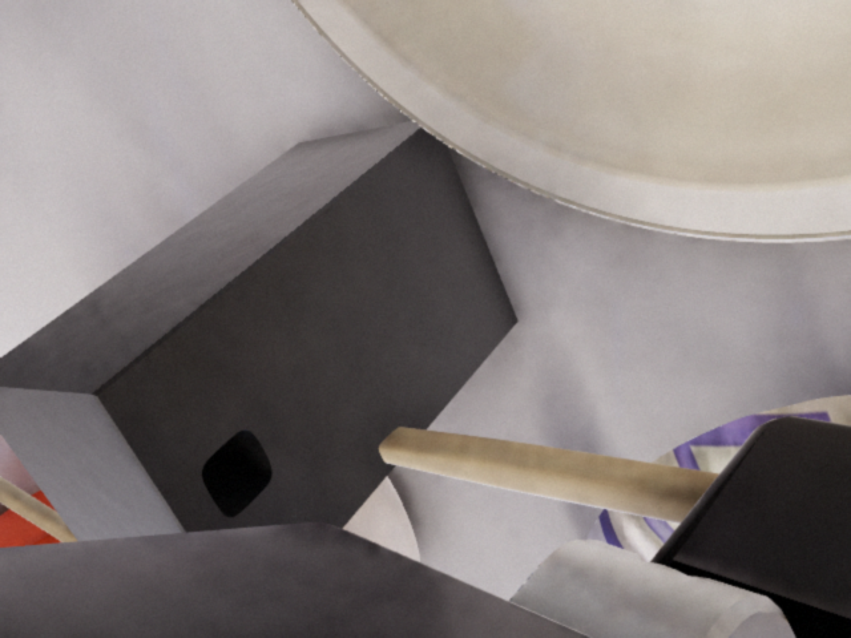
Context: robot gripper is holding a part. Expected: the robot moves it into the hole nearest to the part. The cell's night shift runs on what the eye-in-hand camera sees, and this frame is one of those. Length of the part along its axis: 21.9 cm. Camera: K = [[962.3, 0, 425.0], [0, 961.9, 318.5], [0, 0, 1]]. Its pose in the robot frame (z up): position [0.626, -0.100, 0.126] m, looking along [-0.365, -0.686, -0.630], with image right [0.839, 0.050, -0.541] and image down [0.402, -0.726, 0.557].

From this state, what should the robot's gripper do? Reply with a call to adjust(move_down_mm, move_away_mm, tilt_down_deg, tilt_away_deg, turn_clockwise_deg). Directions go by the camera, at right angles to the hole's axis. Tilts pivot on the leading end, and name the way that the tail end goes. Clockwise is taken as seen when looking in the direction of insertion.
adjust(6.6, -12.8, -3, 6, 0)
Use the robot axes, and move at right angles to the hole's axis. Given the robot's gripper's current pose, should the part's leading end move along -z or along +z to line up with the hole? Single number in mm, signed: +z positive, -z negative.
+14
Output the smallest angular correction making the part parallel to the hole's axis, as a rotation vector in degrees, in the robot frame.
[-3, 5, -2]
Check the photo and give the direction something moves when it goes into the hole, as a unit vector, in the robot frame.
[-0.87, -0.49, 0.00]
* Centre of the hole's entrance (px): (238,473)
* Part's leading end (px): (391,444)
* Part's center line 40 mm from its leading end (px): (633,486)
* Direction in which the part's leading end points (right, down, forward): [-0.68, -0.02, 0.73]
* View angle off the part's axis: 42°
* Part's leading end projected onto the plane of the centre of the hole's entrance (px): (312,436)
